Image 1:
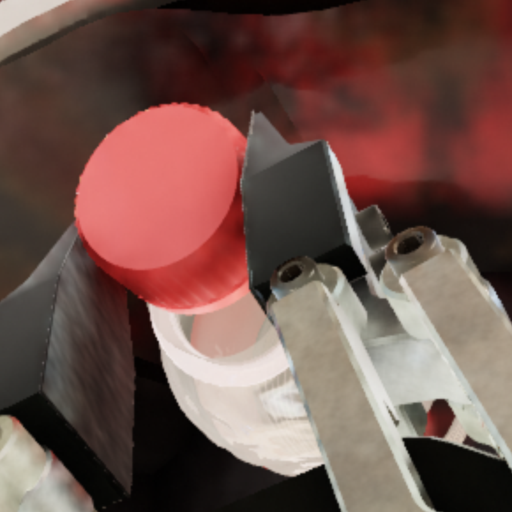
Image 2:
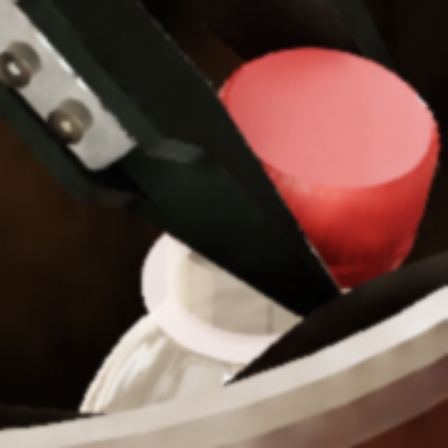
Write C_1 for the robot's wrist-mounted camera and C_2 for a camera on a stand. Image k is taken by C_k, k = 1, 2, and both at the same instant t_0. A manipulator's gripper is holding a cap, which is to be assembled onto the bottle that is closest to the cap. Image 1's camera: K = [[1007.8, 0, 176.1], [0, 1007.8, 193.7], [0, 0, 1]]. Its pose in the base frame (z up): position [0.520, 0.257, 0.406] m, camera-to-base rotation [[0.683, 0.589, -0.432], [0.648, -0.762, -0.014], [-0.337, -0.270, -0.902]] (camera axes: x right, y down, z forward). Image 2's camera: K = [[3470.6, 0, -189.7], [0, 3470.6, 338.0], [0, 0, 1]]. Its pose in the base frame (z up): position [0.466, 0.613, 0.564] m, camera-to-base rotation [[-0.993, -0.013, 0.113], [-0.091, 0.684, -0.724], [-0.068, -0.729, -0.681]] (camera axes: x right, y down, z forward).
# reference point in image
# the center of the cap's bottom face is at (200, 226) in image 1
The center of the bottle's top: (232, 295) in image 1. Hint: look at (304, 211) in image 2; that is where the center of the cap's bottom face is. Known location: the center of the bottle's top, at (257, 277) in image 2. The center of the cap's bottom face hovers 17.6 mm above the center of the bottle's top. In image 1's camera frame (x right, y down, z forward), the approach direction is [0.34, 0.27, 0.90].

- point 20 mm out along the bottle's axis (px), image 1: (197, 273)
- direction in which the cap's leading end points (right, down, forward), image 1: [0.42, 0.39, 0.82]
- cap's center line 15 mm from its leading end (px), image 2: (325, 130)
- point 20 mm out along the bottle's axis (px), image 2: (260, 169)
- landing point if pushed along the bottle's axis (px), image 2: (300, 306)
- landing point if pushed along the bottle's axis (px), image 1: (230, 250)
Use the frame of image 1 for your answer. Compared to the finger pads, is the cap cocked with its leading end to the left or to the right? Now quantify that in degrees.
left, 1 degree
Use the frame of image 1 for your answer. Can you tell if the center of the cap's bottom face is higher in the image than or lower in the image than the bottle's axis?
higher
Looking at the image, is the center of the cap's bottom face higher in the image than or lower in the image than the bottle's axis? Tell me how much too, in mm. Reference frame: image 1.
higher, 8.4 mm
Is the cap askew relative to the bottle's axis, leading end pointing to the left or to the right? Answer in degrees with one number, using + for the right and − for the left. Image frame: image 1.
5
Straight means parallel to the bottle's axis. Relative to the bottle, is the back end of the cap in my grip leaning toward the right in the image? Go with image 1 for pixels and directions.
No
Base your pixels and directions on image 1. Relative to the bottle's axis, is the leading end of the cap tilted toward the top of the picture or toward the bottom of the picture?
down
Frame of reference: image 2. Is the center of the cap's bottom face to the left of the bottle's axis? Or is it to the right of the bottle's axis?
right
